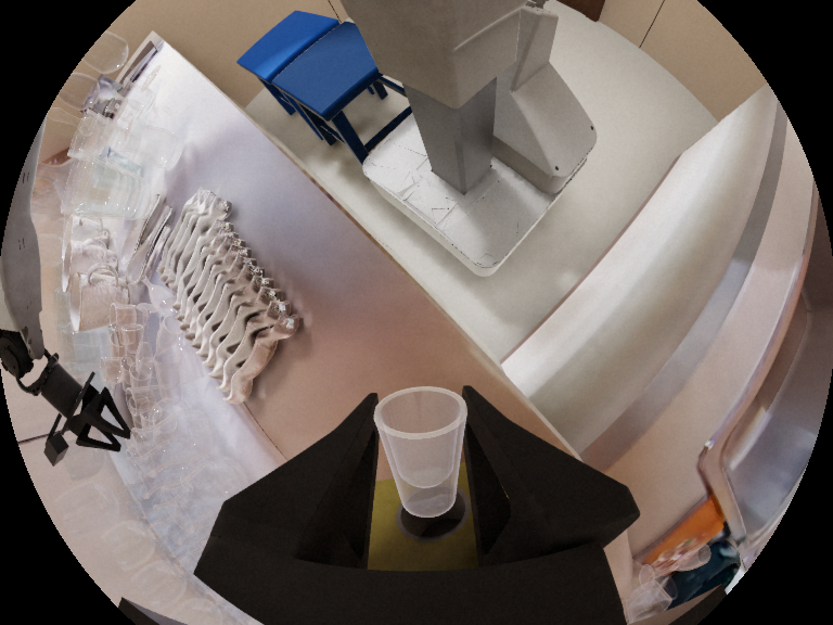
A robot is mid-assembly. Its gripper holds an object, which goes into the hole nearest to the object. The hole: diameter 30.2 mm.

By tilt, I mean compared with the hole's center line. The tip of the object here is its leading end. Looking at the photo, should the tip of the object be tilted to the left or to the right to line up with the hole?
To the right.
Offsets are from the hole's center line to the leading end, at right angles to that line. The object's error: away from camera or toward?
Away from the camera.
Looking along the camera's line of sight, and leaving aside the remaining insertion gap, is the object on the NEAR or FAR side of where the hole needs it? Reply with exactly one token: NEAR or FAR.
FAR
